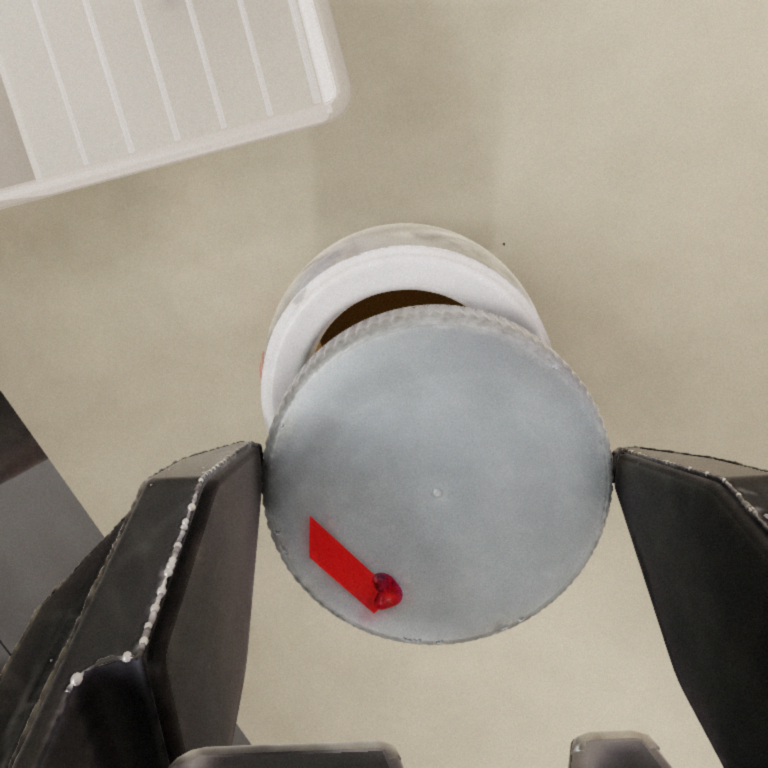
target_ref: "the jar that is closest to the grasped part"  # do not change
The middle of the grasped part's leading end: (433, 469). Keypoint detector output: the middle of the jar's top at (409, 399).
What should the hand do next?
Shift the grasped part 2 mm to the left and 11 mm nearer to the camera. Then slide it straight on.
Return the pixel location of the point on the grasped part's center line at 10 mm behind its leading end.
(438, 493)
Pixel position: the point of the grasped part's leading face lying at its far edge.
(454, 618)
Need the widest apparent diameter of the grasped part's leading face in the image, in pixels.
333 px
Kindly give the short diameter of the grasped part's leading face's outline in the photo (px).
314 px
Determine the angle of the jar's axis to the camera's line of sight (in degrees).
13 deg
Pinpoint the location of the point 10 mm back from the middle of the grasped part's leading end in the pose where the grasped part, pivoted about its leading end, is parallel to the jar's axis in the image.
(437, 492)
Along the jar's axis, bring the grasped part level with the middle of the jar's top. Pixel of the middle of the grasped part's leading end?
(433, 466)
